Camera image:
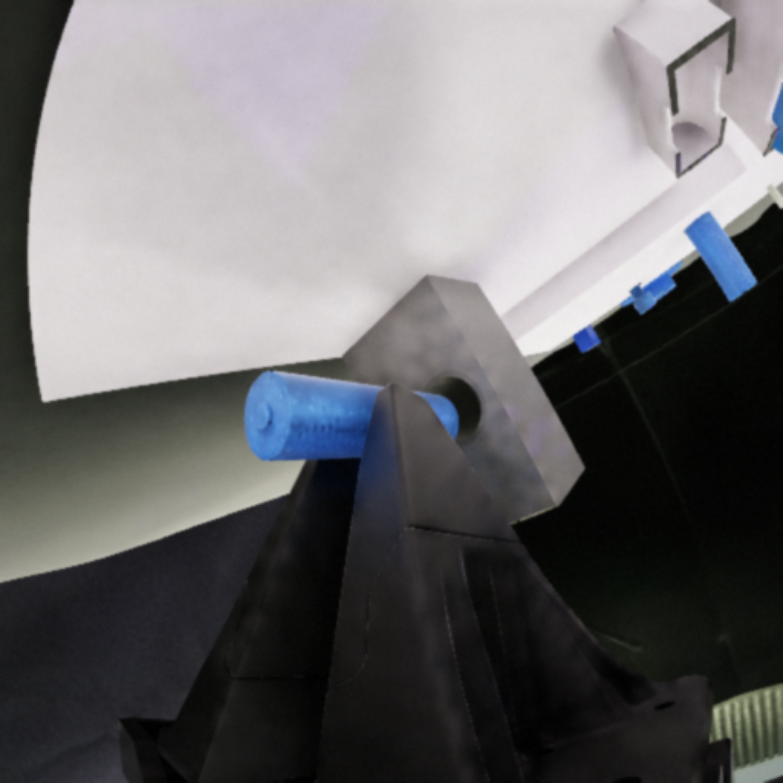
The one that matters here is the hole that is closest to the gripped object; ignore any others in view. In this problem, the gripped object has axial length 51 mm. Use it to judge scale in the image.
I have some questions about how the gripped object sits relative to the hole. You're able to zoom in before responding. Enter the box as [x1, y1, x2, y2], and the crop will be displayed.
[260, 280, 520, 540]
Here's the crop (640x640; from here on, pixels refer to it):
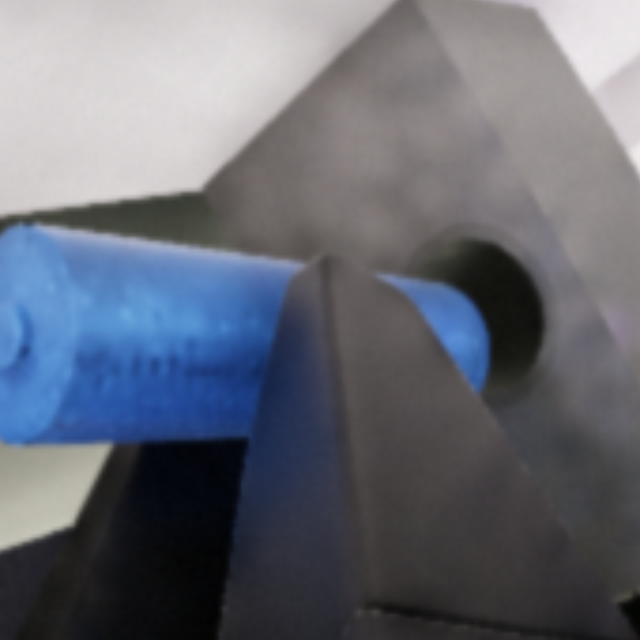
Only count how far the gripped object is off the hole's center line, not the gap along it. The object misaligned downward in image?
Yes
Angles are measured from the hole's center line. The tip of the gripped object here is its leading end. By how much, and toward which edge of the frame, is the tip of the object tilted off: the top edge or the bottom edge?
12.4° toward the bottom edge
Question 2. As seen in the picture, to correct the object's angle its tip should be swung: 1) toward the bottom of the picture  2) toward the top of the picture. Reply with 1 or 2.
2
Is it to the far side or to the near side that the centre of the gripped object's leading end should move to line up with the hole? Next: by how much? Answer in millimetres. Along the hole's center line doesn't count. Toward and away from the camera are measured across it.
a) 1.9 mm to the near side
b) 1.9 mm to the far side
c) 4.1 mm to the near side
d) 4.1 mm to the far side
c
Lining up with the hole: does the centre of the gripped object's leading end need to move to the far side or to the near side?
Near side
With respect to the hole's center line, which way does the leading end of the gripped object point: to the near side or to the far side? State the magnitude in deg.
Far side, 5.0 degrees
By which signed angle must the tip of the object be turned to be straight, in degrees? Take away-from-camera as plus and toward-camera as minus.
-5.0°
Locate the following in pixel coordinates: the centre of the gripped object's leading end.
[431, 354]
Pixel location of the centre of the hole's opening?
[473, 318]
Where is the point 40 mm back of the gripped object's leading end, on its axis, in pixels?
[126, 341]
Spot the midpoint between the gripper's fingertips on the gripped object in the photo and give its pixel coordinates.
[276, 320]
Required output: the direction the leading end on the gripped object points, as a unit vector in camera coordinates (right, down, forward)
[0.63, 0.09, 0.77]
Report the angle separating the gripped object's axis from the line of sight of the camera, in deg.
33.0 degrees
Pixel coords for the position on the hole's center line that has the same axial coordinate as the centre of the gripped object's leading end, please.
[456, 324]
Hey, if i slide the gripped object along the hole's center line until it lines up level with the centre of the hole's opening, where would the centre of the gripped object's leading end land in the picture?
[449, 347]
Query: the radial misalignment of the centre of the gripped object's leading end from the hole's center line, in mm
4.6 mm
